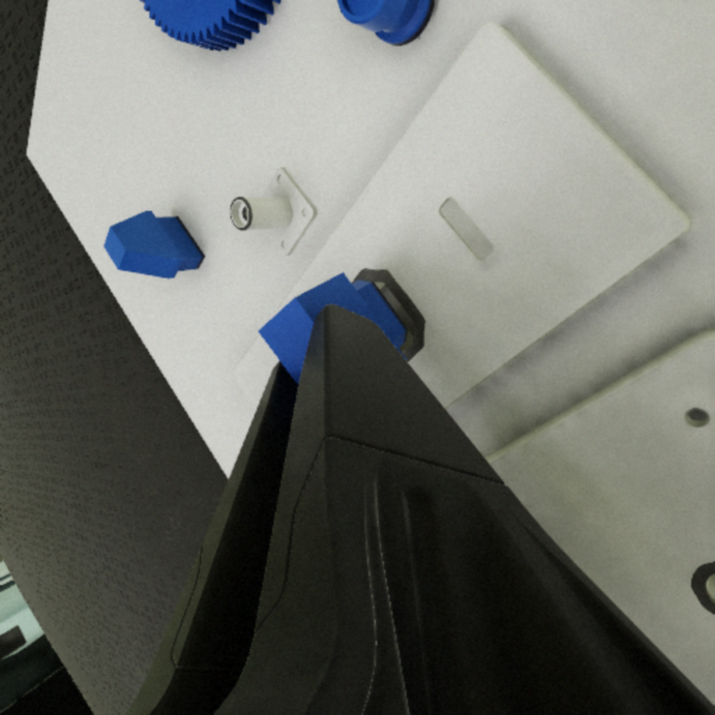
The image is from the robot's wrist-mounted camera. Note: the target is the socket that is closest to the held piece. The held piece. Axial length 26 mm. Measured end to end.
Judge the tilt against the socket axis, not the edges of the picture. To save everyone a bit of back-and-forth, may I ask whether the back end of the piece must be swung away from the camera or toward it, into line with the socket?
Away

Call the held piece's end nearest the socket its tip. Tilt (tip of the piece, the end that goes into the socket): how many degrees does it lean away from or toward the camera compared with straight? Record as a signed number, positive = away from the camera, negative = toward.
4.3°

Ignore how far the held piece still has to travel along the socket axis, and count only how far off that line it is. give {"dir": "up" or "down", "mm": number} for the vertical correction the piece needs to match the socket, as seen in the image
{"dir": "down", "mm": 0.8}

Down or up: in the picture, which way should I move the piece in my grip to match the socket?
down

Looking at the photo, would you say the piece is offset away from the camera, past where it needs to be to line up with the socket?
No

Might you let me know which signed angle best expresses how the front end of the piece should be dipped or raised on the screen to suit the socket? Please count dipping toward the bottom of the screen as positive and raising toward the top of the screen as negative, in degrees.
+10.5°

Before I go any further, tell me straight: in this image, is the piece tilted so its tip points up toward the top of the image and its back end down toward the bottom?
Yes
